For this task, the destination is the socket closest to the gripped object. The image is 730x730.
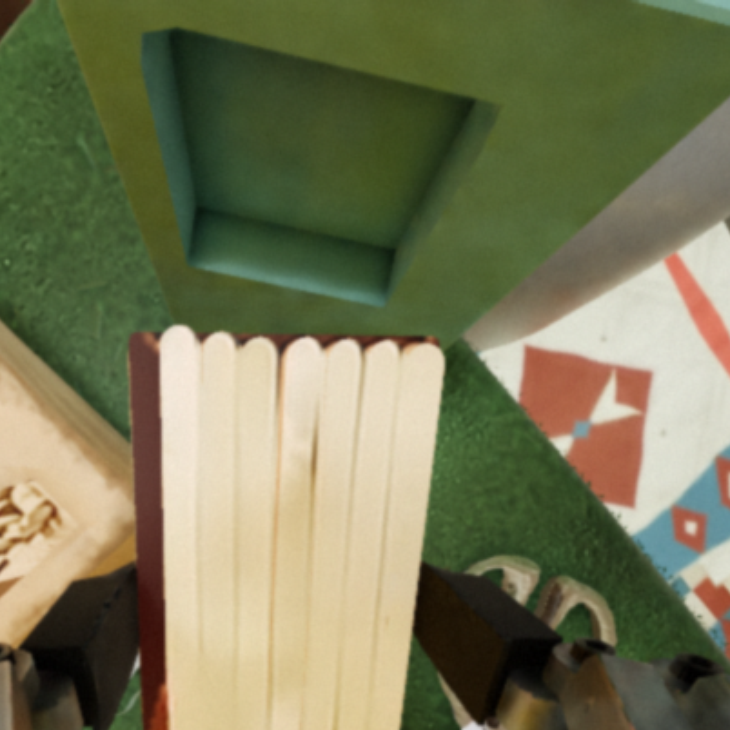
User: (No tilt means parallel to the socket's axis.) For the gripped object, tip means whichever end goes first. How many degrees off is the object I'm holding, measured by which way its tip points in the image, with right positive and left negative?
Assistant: -10°
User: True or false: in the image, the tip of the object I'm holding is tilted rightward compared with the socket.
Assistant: False
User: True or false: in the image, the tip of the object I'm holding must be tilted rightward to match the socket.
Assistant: True
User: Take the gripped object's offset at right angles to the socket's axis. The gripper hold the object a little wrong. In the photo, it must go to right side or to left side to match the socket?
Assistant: Left side
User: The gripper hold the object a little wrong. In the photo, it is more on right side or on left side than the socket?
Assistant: Right side
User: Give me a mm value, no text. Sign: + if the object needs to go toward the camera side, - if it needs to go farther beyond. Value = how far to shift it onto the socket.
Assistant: 3.6
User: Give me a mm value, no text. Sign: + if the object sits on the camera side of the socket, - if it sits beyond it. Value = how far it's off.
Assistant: -3.6
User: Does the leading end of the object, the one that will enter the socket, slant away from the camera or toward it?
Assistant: toward
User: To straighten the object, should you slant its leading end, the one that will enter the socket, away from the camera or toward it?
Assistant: away
